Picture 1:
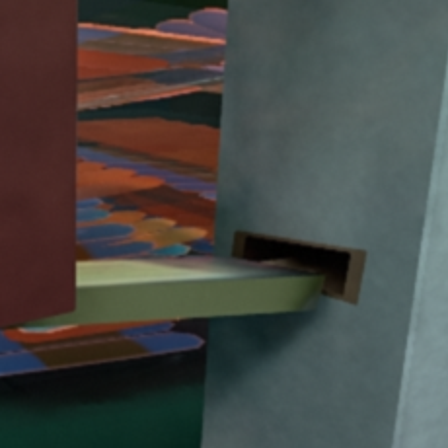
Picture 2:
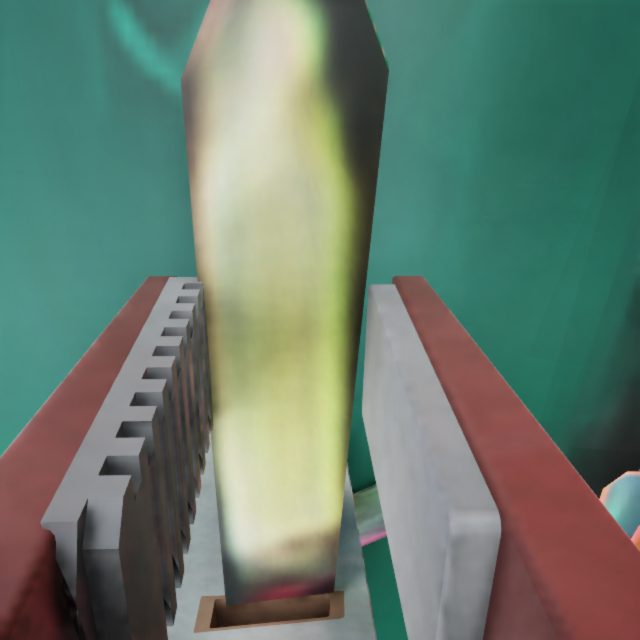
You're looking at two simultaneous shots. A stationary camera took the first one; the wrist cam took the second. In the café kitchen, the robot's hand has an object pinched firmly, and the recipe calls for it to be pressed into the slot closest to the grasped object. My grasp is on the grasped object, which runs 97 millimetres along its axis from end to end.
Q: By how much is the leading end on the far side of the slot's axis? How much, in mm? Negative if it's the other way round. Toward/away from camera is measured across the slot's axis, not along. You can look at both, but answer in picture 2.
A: 2.6
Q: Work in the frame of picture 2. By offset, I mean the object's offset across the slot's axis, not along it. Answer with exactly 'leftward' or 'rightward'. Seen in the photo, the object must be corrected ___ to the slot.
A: leftward
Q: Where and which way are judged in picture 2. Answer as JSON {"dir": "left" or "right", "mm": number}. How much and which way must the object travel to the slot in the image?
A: {"dir": "left", "mm": 1.6}
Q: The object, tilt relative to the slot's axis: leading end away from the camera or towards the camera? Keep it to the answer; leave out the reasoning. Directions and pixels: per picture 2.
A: Away
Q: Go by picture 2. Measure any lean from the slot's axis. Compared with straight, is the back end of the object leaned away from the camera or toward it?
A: Toward the camera
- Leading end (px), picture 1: (273, 278)
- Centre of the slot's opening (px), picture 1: (291, 259)
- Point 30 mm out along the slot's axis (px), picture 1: (96, 290)
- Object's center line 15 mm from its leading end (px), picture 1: (181, 282)
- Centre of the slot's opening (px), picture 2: (271, 610)
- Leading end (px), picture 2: (281, 590)
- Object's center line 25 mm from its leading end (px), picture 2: (280, 484)
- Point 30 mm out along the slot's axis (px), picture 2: (269, 466)
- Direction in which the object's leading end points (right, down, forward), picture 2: [-0.03, 0.85, 0.53]
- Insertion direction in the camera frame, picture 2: [-0.02, 0.90, 0.44]
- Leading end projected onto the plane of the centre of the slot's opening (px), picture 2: (281, 596)
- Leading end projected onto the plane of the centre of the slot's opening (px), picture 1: (281, 276)
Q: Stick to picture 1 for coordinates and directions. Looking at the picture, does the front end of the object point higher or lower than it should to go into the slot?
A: lower
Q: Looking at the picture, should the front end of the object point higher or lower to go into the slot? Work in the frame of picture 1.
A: higher
